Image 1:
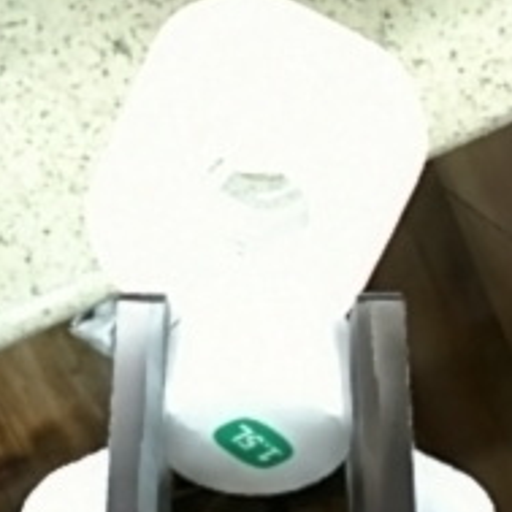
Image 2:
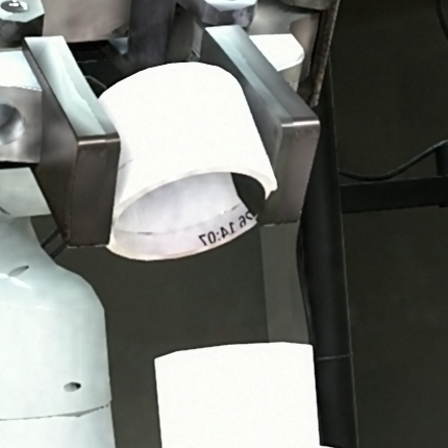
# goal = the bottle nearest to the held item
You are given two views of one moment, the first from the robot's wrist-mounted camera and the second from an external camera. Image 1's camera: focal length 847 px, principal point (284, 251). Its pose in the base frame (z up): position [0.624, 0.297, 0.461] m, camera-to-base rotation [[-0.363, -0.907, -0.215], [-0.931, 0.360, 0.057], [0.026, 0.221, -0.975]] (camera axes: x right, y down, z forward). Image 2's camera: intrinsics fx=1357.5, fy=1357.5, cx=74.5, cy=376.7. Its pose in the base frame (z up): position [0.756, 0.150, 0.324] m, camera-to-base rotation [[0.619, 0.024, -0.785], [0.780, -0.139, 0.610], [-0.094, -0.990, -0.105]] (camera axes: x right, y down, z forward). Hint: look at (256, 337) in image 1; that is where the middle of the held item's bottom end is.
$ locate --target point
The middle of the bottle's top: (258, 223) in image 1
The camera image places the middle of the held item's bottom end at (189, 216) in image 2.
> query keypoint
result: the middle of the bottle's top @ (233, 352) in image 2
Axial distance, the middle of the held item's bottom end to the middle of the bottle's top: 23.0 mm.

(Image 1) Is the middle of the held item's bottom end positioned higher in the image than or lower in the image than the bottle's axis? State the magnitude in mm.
15.1 mm lower
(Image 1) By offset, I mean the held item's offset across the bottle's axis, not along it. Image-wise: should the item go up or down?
Up
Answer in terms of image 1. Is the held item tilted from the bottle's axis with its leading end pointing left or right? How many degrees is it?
0.4° right
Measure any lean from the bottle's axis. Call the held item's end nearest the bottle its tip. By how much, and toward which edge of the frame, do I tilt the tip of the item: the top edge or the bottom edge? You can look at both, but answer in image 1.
28.8° toward the bottom edge
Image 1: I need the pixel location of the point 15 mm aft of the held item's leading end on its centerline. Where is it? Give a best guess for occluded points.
(255, 409)
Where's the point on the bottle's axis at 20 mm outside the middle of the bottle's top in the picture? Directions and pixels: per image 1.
(258, 246)
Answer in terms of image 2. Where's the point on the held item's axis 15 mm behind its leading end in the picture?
(168, 143)
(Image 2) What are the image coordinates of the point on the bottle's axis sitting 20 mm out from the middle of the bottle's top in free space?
(223, 231)
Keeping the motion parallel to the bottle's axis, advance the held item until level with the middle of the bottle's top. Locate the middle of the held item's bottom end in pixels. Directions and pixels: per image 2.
(200, 347)
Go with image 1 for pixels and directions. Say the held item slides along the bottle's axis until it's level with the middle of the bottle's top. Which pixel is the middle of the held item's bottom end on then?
(256, 299)
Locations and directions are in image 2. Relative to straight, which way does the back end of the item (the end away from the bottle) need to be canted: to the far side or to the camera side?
Camera side
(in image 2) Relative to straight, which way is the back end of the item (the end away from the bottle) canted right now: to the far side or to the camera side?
Far side
